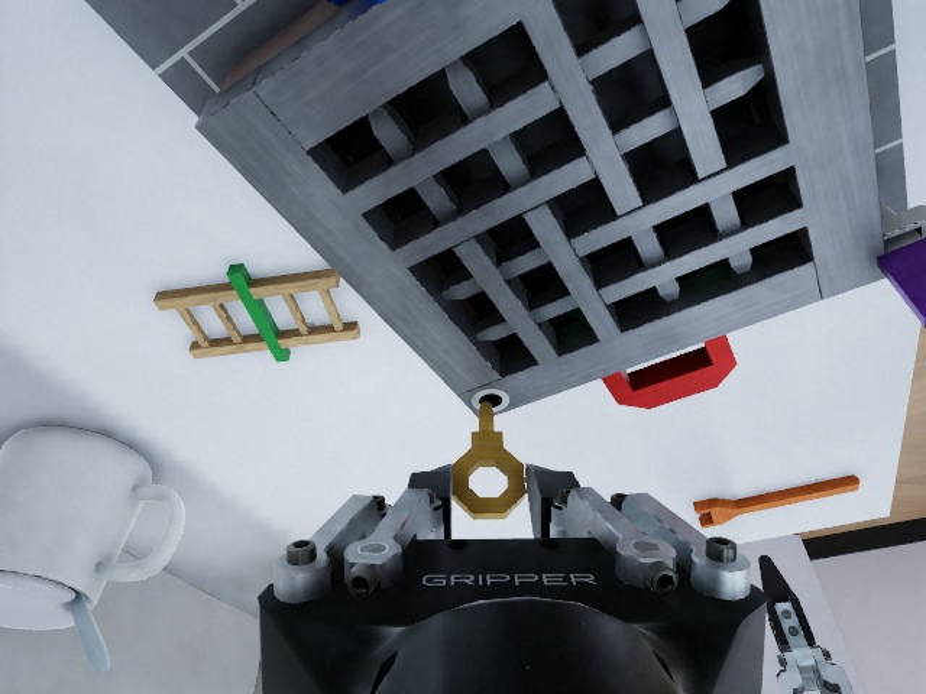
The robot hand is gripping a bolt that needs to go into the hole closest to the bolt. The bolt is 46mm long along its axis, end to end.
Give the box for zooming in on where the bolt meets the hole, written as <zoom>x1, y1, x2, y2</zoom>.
<zoom>410, 340, 560, 490</zoom>
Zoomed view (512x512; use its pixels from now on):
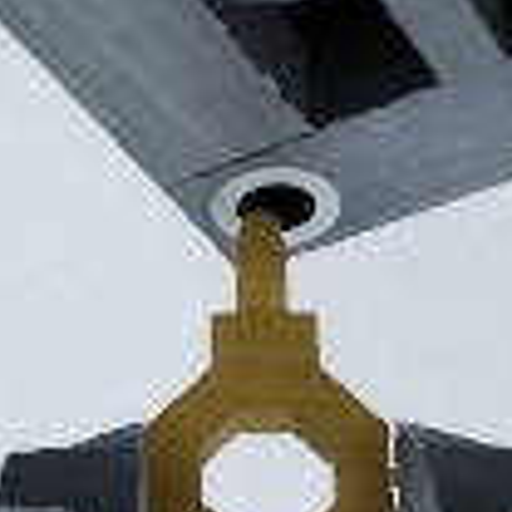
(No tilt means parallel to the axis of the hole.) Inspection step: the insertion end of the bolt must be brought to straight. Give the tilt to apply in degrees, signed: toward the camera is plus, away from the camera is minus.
-8°
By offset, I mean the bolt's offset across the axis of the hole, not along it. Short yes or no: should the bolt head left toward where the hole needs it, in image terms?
No
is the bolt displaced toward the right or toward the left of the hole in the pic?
toward the left
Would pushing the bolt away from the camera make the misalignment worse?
No
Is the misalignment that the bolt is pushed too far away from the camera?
No
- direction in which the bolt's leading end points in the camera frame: [-0.01, -0.82, 0.57]
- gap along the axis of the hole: 3.3 mm
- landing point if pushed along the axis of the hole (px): (258, 194)
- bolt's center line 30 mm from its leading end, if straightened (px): (272, 444)
